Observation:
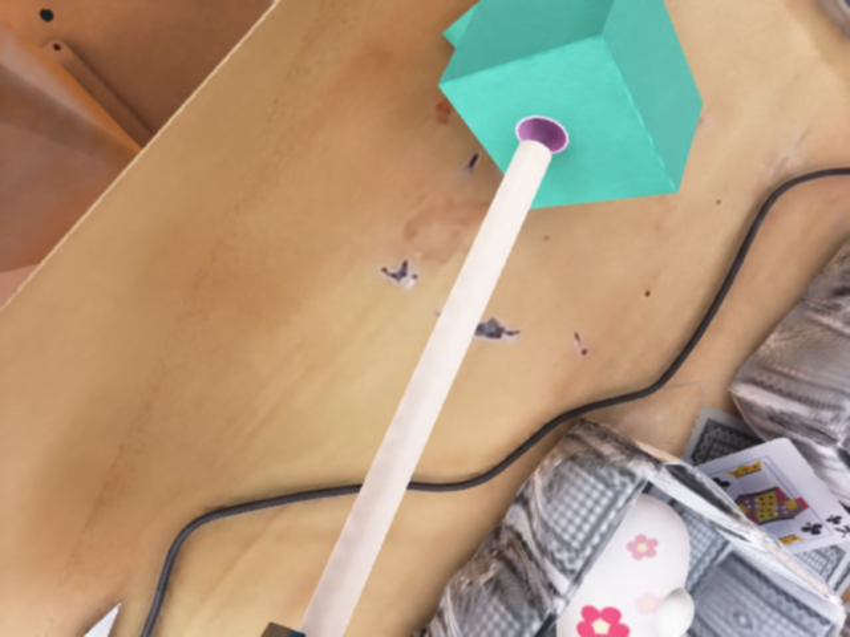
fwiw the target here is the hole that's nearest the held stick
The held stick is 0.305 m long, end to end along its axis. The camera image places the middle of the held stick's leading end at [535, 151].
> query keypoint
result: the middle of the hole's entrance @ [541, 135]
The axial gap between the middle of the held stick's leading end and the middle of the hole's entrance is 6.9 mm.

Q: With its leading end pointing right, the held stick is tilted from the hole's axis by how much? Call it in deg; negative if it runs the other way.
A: +1
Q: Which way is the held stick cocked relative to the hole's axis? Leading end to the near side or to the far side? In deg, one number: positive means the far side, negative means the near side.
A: -6
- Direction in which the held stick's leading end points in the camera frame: [0.39, -0.88, 0.27]
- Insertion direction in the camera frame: [0.37, -0.86, 0.36]
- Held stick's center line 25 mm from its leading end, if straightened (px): [509, 216]
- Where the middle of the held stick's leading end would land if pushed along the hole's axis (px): [541, 134]
